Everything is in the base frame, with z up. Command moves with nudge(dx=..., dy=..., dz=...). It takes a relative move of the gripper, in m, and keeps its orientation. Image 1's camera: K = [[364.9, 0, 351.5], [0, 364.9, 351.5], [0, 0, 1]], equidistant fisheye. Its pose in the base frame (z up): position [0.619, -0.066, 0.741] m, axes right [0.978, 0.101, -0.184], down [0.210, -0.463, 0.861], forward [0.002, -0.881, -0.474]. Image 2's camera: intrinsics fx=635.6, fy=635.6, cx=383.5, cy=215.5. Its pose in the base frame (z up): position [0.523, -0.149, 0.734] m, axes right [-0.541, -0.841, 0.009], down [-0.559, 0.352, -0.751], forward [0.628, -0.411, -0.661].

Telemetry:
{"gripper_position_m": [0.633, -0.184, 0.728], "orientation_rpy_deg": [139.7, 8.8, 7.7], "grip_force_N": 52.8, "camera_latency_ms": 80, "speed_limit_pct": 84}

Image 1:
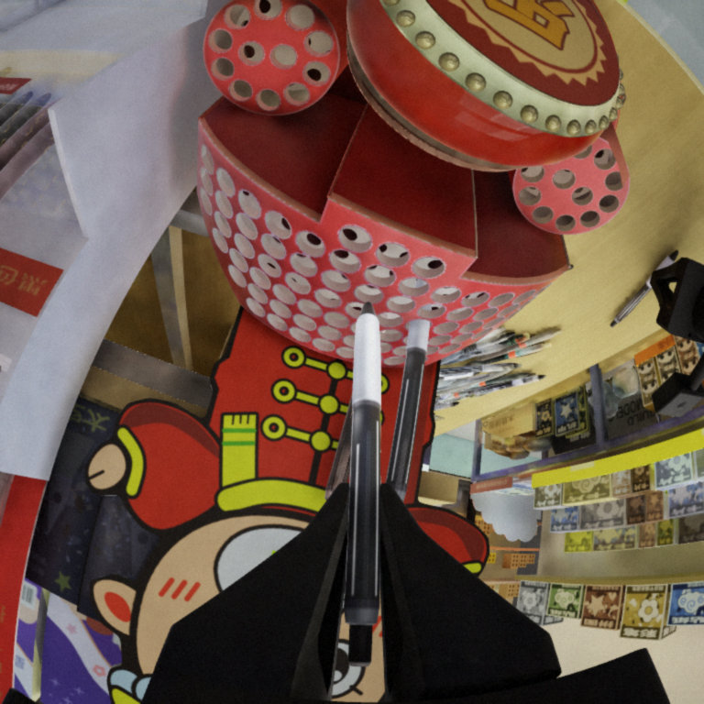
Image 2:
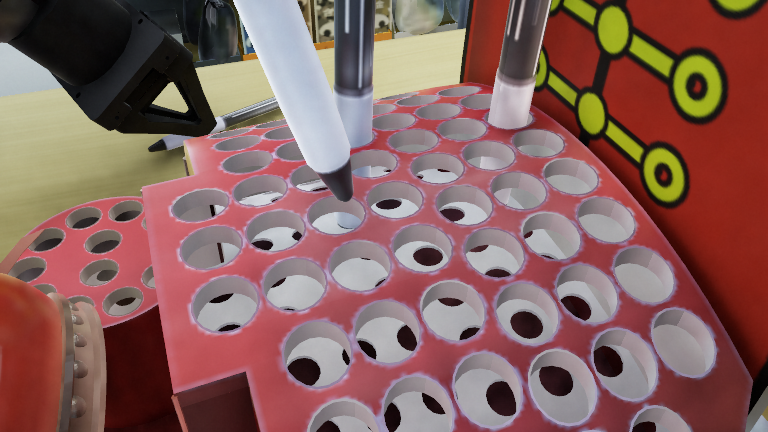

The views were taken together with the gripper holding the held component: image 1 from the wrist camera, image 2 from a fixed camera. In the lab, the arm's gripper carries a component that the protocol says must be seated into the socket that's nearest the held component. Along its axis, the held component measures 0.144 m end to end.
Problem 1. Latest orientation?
[139.7, 8.8, 7.7]
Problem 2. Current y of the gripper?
-0.184
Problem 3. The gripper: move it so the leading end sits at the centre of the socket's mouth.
nudge(dx=-0.001, dy=0.003, dz=-0.003)
